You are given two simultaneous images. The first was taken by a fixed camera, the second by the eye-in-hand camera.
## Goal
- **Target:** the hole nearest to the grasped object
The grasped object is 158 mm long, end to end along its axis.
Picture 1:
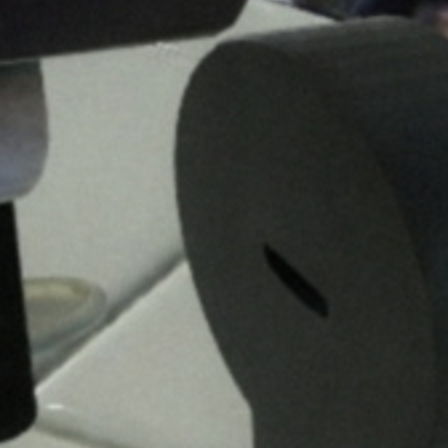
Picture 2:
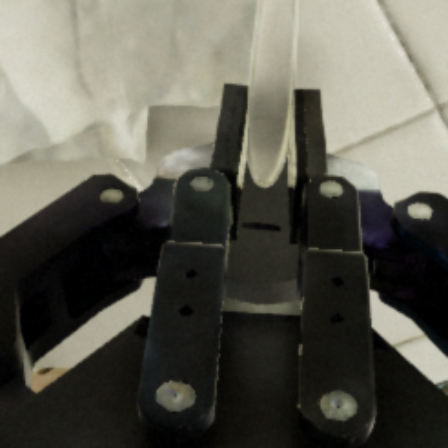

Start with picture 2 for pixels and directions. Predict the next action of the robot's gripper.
Shift the grasped object 4 mm away from the camera. Then guide it straight in.
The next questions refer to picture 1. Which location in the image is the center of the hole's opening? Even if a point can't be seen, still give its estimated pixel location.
(295, 282)
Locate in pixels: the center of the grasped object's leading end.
(104, 296)
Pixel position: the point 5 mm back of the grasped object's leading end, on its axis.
(47, 311)
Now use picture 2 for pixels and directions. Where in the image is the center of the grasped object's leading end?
(263, 186)
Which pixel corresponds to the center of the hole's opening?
(261, 226)
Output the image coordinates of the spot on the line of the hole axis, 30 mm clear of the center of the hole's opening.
(266, 146)
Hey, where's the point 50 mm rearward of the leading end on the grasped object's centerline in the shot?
(275, 27)
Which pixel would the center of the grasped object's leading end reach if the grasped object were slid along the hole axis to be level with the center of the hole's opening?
(260, 235)
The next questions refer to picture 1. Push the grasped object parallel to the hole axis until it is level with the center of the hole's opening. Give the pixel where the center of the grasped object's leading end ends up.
(296, 248)
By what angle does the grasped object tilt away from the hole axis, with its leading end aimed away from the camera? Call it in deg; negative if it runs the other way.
-1
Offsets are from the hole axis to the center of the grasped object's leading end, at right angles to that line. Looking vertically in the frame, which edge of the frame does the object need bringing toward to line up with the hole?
The bottom edge
